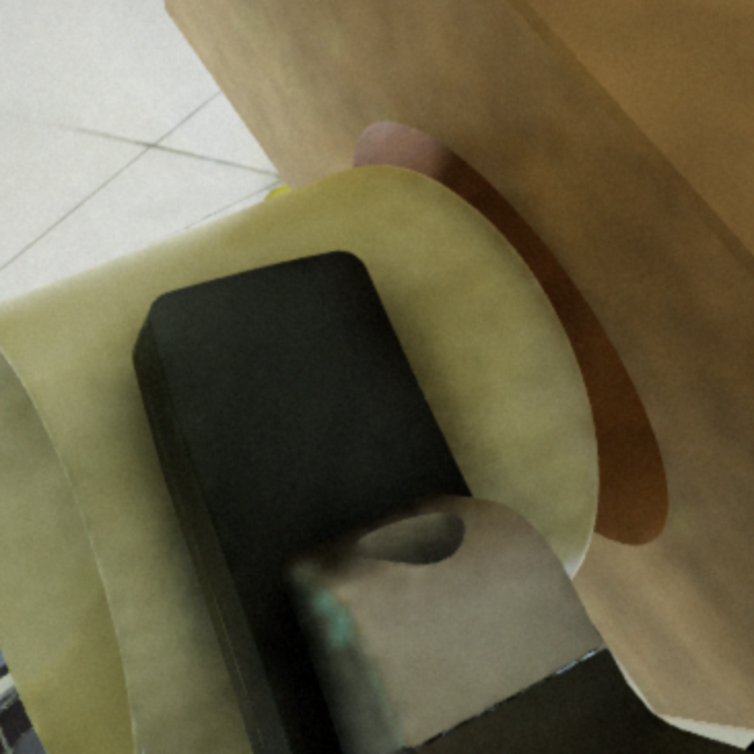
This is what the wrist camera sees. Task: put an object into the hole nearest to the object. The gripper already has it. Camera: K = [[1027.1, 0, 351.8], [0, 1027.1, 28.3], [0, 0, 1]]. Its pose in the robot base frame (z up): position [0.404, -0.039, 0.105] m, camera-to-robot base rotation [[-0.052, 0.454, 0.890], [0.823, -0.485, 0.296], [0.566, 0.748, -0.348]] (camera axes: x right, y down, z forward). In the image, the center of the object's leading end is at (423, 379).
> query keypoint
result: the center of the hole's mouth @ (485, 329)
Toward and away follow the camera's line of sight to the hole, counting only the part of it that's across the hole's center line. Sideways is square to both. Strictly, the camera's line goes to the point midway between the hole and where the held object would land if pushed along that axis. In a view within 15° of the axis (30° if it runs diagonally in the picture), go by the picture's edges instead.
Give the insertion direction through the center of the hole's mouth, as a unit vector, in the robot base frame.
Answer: [0.05, 1.00, 0.00]
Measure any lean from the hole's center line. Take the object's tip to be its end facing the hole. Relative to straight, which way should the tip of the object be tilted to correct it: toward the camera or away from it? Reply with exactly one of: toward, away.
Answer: toward
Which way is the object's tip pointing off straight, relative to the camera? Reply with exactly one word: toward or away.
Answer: away
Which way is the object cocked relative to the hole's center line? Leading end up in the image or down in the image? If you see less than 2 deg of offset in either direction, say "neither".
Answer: down
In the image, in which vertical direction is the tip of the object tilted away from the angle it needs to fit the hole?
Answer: Down
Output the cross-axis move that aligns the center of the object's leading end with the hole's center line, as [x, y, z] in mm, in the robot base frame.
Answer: [0.8, 0.0, -0.6]
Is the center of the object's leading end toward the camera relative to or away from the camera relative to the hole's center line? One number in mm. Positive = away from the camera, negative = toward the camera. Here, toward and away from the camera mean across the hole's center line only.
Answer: -0.9
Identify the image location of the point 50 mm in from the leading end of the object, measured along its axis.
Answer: (46, 576)
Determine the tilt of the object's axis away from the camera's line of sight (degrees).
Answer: 57 deg
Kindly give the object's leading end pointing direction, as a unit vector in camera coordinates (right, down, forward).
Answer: [0.79, -0.19, 0.58]
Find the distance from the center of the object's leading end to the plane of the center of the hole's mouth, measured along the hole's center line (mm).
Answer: 11.0 mm
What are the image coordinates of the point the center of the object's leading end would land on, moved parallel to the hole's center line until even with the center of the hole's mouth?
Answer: (489, 331)
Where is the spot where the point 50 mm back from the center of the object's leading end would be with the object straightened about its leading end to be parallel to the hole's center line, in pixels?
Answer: (65, 639)
